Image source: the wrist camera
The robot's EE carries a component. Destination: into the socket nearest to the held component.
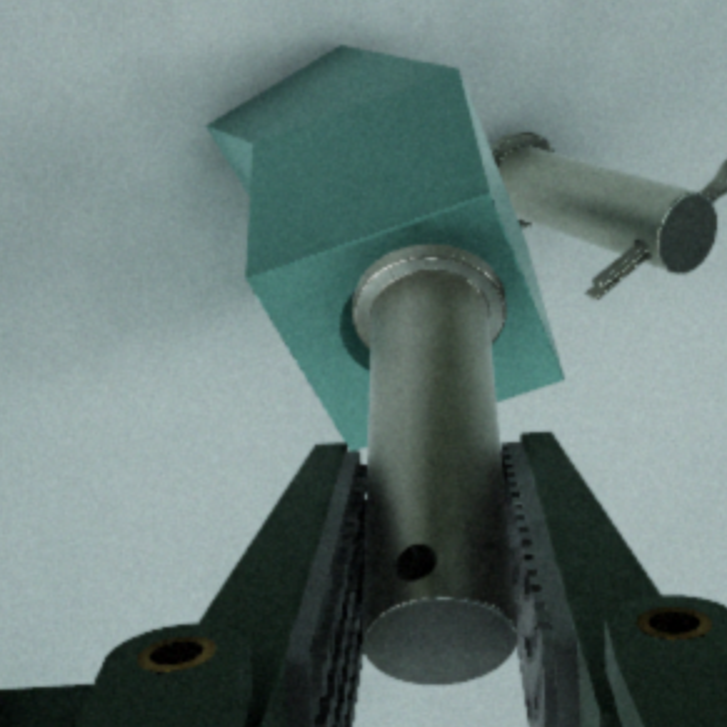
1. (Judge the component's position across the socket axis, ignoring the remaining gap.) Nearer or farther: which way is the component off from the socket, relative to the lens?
Nearer
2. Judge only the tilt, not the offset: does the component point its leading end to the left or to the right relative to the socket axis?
right
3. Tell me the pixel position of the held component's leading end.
(429, 302)
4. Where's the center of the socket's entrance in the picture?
(417, 324)
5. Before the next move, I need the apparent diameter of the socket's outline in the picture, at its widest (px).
154
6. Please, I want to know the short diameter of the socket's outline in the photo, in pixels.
117
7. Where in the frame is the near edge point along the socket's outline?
(408, 263)
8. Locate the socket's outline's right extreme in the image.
(493, 313)
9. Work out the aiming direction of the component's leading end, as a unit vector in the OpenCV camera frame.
[-0.06, -0.61, 0.79]
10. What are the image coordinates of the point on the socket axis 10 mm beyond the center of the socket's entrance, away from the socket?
(422, 360)
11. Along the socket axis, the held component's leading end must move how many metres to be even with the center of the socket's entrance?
0.0095 m
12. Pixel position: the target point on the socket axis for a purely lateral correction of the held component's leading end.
(422, 358)
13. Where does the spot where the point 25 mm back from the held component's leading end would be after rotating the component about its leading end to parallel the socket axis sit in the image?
(445, 405)
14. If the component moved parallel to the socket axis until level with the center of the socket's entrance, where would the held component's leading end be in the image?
(424, 269)
